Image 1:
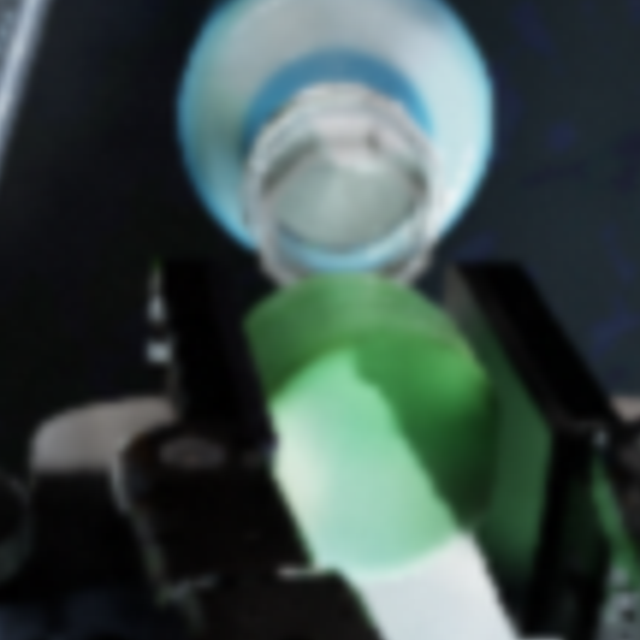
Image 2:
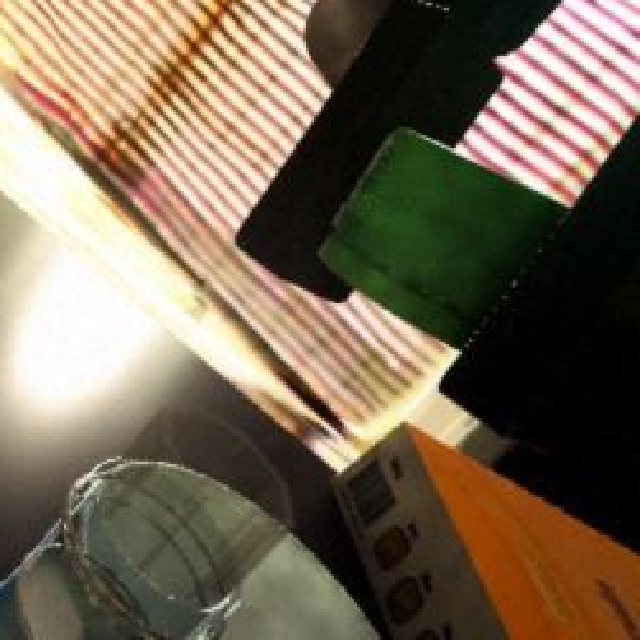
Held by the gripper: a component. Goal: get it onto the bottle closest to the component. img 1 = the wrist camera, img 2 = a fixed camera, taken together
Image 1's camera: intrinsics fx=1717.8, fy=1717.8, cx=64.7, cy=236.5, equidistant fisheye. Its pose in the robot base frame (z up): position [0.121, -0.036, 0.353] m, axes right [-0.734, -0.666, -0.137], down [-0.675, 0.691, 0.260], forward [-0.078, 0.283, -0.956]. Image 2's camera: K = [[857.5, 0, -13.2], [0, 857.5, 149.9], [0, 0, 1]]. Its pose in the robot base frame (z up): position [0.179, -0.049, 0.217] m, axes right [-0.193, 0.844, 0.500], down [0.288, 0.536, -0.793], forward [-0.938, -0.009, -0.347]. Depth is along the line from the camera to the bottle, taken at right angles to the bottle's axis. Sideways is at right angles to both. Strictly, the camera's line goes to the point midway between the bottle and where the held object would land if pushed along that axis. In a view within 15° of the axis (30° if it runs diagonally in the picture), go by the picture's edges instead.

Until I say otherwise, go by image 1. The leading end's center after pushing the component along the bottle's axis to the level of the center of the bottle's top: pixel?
(336, 303)

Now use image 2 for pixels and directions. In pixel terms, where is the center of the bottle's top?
(227, 463)

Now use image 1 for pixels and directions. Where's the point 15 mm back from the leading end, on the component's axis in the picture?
(368, 448)

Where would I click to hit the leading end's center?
(339, 389)

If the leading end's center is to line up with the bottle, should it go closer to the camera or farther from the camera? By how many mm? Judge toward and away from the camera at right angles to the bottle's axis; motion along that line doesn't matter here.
closer, 8.3 mm

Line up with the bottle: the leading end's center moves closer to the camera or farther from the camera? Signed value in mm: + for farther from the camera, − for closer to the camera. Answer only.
-8.3

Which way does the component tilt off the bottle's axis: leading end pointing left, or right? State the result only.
left

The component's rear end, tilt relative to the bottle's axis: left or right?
right

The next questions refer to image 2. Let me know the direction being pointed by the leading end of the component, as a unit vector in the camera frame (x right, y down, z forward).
[-0.43, 0.87, 0.22]

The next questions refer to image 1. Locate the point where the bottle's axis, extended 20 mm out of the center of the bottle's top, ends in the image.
(349, 283)

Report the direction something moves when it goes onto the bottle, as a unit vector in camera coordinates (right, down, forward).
[0.14, -0.26, 0.96]

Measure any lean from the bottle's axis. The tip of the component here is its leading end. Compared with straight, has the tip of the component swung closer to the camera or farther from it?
closer

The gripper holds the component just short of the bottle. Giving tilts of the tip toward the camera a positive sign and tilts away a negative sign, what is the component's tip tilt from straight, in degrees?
+2°

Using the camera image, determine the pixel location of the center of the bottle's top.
(345, 233)

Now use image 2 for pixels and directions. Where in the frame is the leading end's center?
(413, 308)

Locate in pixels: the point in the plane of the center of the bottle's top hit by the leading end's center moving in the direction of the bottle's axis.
(267, 466)
